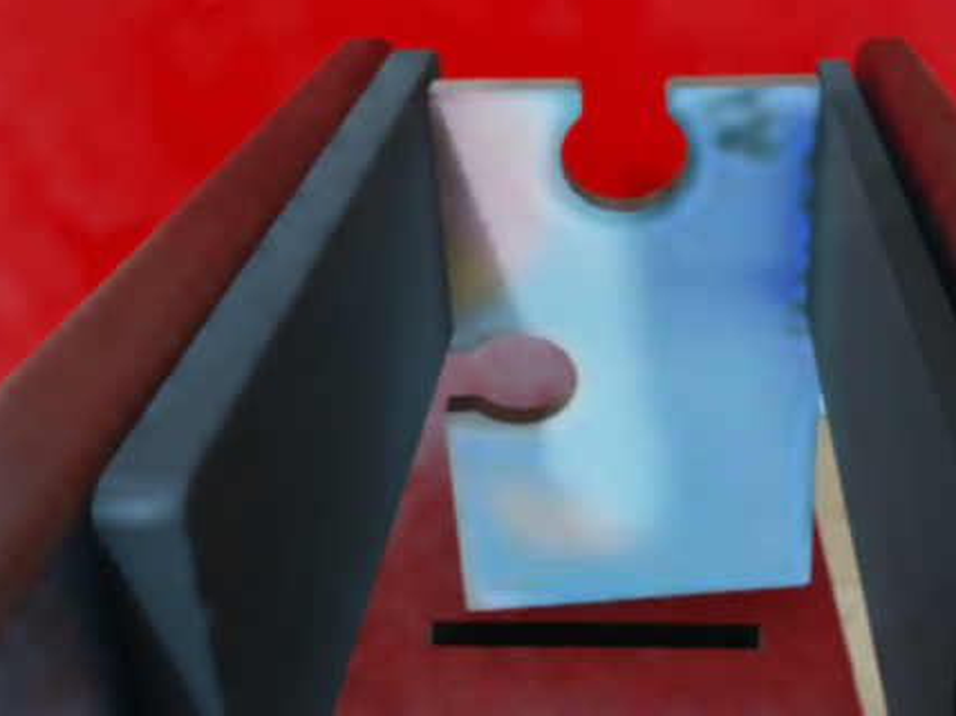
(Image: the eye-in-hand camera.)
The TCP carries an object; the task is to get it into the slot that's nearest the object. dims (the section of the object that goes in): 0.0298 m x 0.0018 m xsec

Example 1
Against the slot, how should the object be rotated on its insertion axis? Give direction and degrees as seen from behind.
Clockwise 3.2°
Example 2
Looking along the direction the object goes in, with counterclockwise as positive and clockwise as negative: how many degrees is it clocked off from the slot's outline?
3.2°
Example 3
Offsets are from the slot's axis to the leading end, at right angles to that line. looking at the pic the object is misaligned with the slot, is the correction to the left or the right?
to the left
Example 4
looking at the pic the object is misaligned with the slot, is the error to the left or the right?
to the right
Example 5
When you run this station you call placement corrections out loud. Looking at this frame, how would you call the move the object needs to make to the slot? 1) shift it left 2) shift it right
1
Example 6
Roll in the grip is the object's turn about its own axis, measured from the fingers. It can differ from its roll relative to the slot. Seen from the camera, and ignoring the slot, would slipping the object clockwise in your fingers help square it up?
Yes
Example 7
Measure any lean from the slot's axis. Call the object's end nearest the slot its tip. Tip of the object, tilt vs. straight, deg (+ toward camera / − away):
-15.5°
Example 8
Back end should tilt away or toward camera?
away
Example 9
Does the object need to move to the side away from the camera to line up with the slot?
Yes
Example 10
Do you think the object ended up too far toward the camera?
Yes
